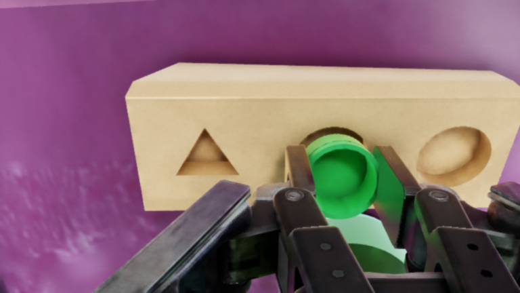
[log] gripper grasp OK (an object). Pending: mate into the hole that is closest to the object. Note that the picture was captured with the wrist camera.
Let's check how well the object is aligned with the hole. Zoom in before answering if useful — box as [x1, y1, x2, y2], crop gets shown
[250, 70, 410, 230]
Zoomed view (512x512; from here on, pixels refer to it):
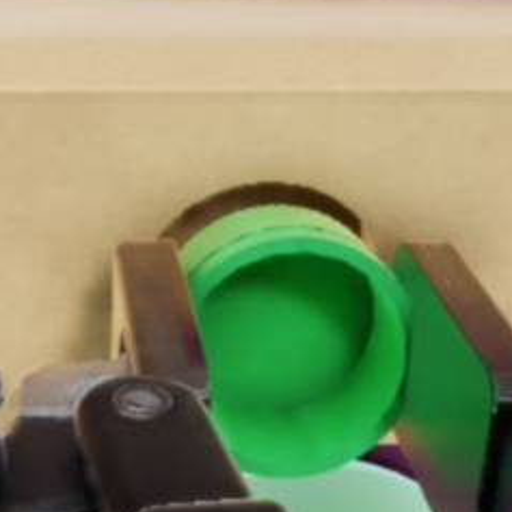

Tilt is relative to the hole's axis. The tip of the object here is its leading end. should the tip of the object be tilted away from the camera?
no

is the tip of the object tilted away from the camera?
yes
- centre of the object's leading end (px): (267, 312)
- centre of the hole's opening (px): (258, 286)
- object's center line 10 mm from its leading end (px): (282, 341)
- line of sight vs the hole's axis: 36 degrees
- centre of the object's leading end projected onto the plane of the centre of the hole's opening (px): (260, 285)
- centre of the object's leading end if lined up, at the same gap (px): (266, 312)
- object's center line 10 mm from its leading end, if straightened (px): (281, 361)
